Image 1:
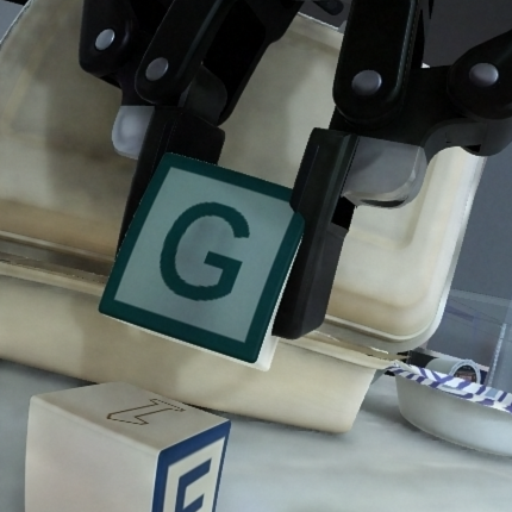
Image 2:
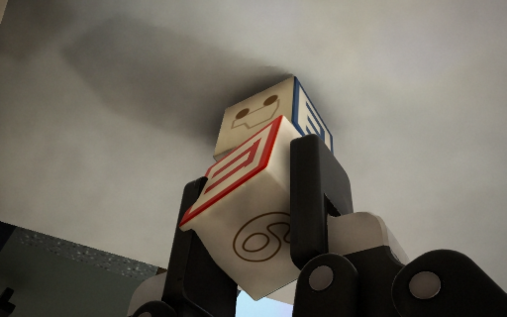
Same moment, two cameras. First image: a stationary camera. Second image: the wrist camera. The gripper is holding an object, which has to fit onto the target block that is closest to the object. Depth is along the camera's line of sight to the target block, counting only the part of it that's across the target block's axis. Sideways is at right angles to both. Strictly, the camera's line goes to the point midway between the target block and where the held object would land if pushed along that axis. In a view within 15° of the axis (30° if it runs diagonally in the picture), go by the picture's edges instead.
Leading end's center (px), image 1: (191, 346)
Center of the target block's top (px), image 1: (135, 408)
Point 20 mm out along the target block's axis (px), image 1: (158, 300)
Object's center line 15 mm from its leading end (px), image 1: (217, 271)
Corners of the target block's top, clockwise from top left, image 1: (26, 393), (119, 378), (234, 419), (162, 453)
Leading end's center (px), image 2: (276, 178)
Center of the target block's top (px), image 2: (274, 173)
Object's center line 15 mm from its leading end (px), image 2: (269, 206)
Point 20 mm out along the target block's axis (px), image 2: (270, 215)
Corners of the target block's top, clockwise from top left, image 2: (210, 157), (293, 120), (336, 188), (258, 217)
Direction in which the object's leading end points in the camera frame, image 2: [0.18, -0.47, 0.86]
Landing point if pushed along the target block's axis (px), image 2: (279, 151)
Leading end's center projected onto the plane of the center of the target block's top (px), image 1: (177, 412)
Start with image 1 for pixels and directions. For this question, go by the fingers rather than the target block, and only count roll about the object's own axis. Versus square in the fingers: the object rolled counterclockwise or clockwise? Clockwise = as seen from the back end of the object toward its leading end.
Counterclockwise
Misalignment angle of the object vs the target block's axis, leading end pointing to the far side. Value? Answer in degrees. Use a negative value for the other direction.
-8
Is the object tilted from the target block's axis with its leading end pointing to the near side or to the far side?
Near side
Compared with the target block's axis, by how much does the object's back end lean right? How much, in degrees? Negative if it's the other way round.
5
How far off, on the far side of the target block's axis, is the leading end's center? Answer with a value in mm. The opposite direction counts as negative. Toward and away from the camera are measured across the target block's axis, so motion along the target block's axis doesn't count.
3.3
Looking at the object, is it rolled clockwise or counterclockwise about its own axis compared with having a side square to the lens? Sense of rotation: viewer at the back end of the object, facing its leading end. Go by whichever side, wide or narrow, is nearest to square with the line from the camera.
Clockwise
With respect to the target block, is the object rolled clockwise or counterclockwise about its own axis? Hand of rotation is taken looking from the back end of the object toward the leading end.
Counterclockwise
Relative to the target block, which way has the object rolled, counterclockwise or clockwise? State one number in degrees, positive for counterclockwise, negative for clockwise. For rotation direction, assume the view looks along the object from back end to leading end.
12
